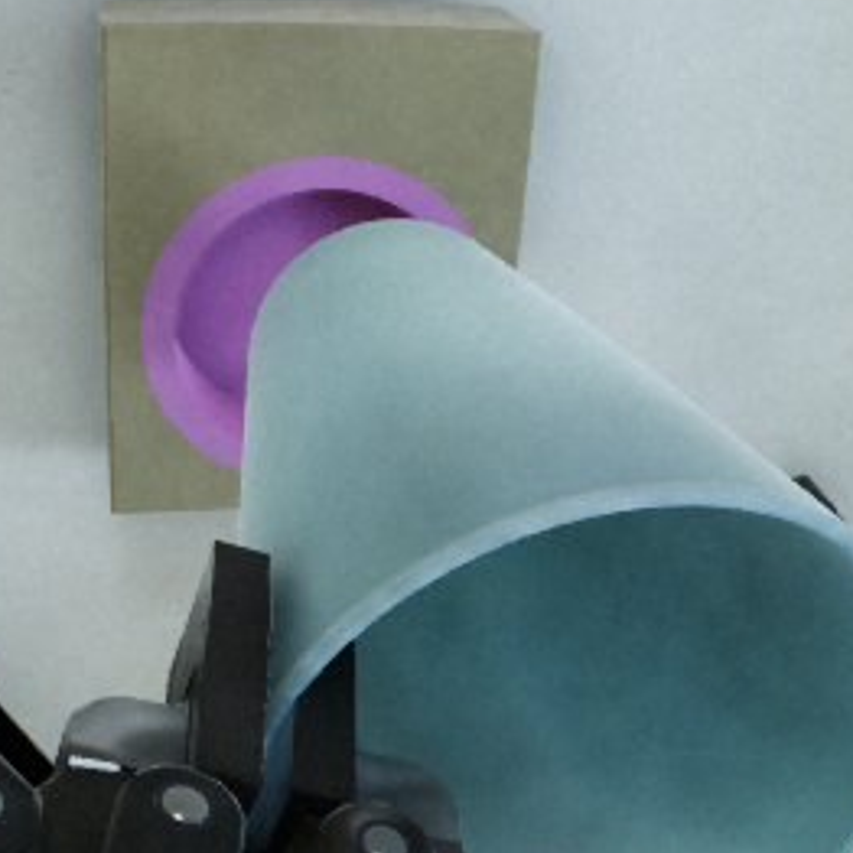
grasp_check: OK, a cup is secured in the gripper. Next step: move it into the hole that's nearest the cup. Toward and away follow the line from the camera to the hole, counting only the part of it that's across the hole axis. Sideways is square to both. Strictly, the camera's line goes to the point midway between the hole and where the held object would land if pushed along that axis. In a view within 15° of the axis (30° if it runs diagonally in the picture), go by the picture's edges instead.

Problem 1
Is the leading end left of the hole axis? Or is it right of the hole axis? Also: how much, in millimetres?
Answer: 11.2 mm right
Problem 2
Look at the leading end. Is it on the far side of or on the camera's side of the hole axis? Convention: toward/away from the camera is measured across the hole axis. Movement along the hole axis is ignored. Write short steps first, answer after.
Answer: Leading end at (387, 347), hole at (320, 328)
Gap along the axis ≈ 39.9 mm
Pushed straight in, it lands at (349, 274)
Its miss has a component of 36.4 px towards the camera
Scale that way ≈ 4.0 px/mm
Offset = 36.4 / 4.0 = 9.1 mm
=> Camera's side
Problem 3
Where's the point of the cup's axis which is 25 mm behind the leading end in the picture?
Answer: (414, 405)
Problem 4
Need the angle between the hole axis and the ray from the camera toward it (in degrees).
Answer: 25
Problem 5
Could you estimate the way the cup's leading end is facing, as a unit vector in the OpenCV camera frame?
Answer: [-0.12, -0.53, 0.84]
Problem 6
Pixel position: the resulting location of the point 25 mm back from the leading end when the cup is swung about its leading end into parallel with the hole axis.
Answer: (416, 404)
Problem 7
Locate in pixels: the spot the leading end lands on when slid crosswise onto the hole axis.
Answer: (353, 407)
